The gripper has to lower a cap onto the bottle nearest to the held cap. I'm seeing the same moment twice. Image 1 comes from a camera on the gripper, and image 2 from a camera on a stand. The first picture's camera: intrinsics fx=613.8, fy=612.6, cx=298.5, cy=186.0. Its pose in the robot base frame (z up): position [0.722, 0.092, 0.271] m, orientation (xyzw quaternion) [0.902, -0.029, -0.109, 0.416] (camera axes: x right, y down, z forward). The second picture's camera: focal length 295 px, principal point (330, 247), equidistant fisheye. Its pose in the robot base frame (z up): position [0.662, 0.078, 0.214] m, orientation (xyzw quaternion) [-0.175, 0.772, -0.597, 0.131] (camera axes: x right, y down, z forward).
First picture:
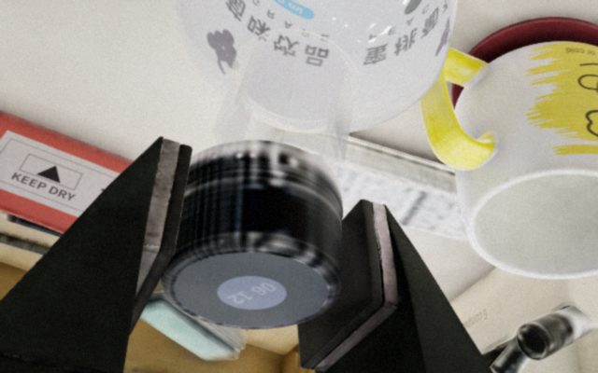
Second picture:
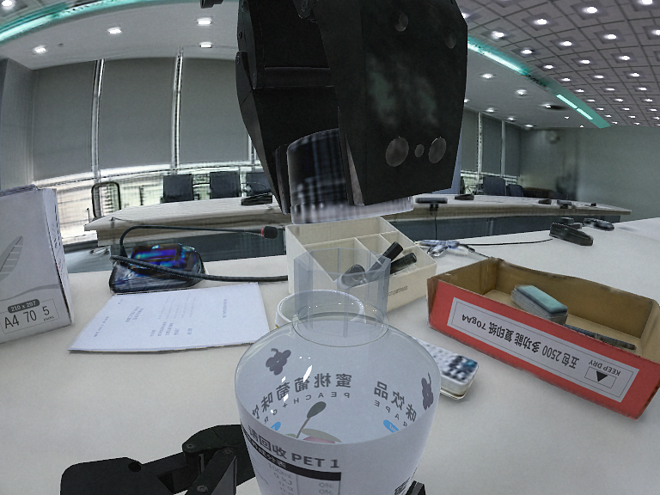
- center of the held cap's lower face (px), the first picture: (256, 196)
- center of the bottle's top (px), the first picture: (277, 147)
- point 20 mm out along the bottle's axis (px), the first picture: (255, 229)
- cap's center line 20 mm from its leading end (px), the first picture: (251, 292)
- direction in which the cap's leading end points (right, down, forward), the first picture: [-0.01, -0.78, 0.62]
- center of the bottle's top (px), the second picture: (343, 258)
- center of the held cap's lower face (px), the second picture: (353, 216)
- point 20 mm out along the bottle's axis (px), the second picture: (344, 183)
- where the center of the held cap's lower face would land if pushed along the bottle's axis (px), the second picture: (352, 258)
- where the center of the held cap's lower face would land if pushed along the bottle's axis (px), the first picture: (268, 151)
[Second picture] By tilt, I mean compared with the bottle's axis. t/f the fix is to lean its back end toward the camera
true
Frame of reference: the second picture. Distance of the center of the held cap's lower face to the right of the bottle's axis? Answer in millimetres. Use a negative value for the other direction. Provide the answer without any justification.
2.4
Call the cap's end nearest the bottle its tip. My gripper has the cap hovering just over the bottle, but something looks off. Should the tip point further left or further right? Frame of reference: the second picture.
Further left.
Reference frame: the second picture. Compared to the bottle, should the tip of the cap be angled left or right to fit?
Left.
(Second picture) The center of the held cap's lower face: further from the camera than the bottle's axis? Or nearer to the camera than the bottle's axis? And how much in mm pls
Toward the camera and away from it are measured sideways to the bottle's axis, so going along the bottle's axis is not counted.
further, 0.5 mm
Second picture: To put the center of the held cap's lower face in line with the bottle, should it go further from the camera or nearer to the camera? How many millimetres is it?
nearer, 0.5 mm
